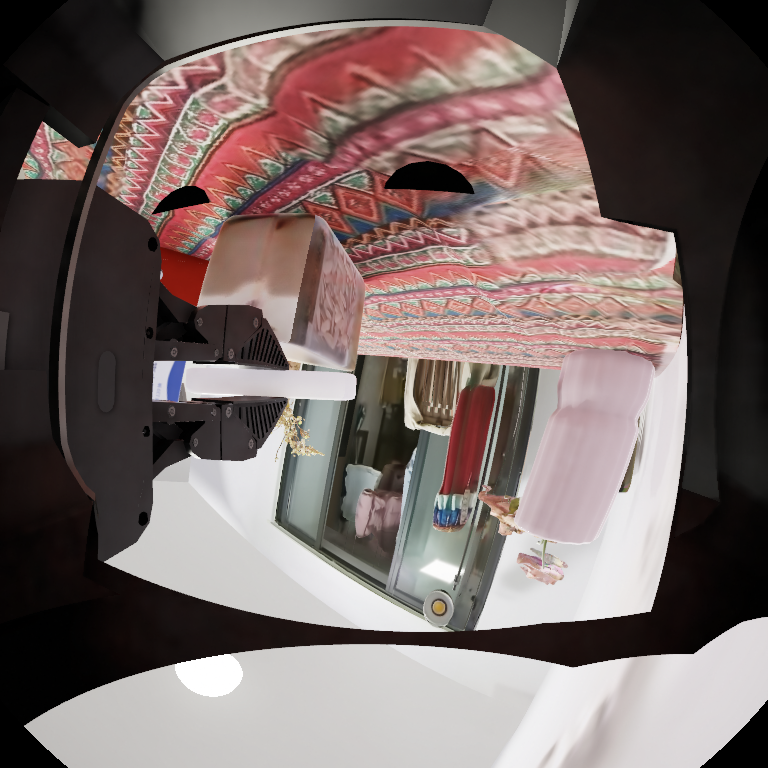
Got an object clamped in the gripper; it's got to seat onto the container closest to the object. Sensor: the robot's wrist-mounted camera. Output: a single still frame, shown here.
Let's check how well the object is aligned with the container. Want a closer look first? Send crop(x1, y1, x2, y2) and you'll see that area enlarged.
crop(50, 190, 390, 530)
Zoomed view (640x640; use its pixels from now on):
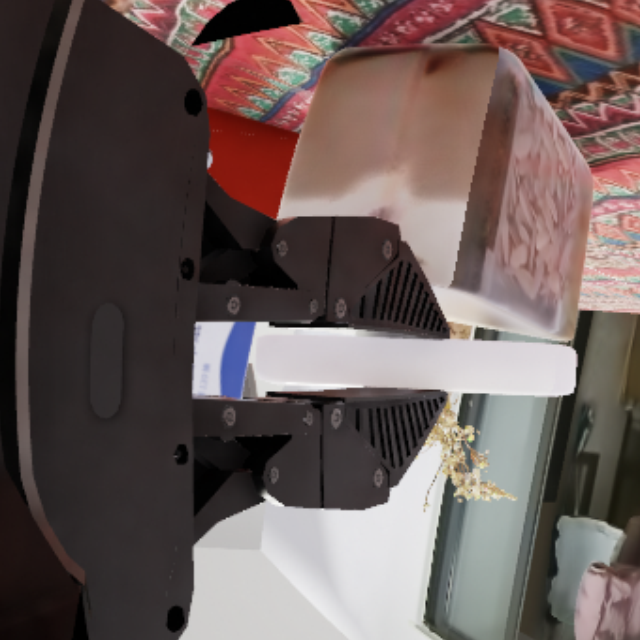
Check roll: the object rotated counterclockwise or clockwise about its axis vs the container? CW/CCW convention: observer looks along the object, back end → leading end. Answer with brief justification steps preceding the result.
Across its leading end, its midline runs from (326, 343) to (534, 349)
Matched to the container, that would run from (341, 345) to (528, 348)
So it's rolled about 17° clockwise
=> Clockwise
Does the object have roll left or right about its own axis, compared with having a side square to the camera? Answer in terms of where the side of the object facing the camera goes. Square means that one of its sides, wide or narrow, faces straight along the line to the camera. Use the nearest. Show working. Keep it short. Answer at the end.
Across its leading end, its midline runs from (326, 343) to (534, 349)
Square to the camera, that would run from (321, 342) to (533, 350)
So it's rolled about 12° left
=> Left
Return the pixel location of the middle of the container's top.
(436, 306)
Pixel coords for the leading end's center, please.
(427, 346)
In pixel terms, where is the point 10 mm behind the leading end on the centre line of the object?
(426, 368)
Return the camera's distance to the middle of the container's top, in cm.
31.6 cm
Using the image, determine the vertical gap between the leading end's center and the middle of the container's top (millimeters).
20.7
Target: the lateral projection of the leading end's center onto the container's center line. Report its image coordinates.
(427, 347)
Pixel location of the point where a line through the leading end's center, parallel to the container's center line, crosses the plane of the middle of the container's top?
(436, 302)
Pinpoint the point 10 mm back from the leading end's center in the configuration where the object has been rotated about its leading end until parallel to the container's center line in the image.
(422, 368)
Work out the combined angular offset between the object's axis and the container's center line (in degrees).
10
